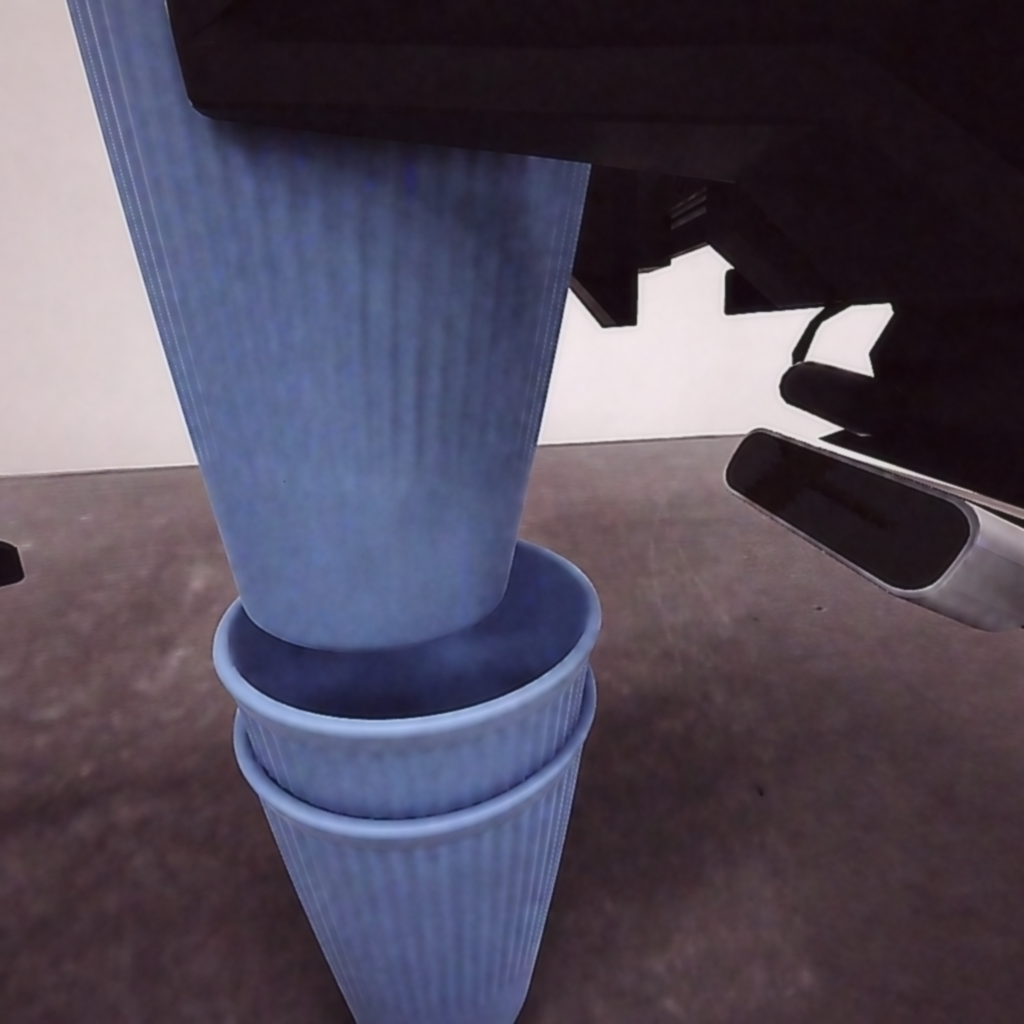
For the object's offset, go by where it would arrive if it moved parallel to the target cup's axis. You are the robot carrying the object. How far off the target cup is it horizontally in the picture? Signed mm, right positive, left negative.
-7.6 mm

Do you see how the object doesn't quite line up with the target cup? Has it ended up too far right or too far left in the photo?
It's ended up too far left.

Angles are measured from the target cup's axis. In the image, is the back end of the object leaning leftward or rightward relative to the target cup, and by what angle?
Rightward, 3°

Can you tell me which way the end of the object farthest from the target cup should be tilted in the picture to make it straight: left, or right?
Left
